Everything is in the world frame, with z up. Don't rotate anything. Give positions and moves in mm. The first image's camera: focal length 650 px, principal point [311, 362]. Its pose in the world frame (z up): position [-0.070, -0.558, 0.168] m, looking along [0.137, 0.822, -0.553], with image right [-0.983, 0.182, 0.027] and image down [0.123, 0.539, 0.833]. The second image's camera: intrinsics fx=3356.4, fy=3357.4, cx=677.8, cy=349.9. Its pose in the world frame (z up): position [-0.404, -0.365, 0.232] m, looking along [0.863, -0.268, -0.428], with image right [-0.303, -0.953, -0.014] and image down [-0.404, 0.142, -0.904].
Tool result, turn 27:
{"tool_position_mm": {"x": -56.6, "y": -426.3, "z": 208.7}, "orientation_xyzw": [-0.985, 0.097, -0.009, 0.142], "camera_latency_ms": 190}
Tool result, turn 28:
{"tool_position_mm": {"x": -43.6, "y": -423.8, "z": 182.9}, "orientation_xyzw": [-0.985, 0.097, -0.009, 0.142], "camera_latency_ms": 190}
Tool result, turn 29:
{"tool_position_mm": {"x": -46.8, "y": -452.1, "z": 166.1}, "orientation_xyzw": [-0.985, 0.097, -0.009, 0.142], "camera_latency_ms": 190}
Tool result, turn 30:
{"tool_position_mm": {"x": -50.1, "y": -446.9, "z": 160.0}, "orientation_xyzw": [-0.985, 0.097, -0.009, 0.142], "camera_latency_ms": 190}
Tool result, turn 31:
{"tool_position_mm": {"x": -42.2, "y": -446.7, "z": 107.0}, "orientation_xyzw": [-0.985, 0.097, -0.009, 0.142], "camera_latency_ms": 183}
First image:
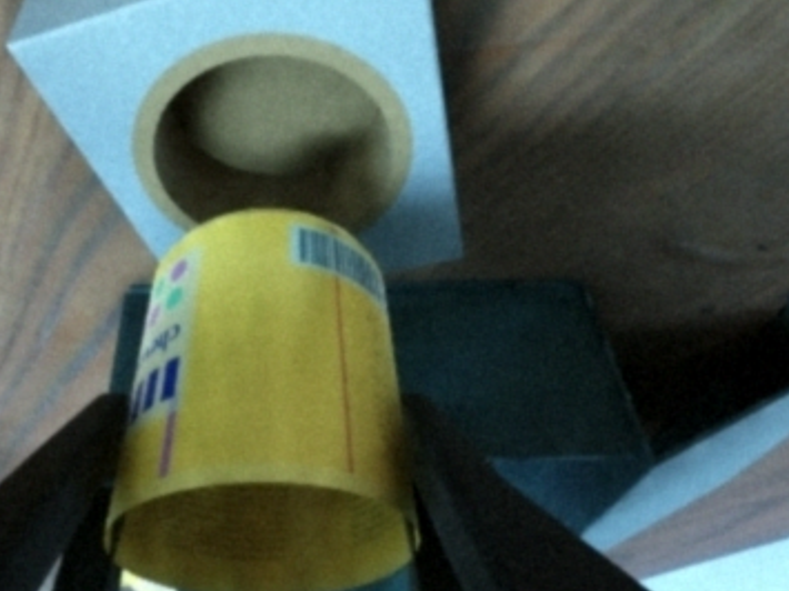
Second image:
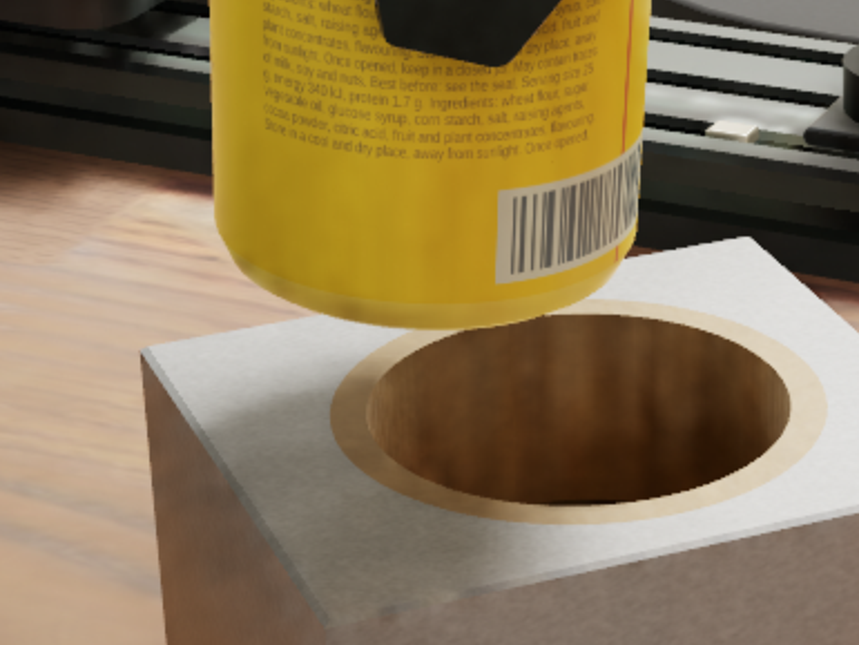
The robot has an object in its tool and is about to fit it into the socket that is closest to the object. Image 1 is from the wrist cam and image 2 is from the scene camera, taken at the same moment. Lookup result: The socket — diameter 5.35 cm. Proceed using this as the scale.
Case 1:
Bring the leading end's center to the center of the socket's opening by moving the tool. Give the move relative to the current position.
{"x": -4.9, "y": -17.2, "z": -20.3}
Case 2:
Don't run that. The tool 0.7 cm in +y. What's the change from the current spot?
{"x": 0.0, "y": 7.0, "z": 0.0}
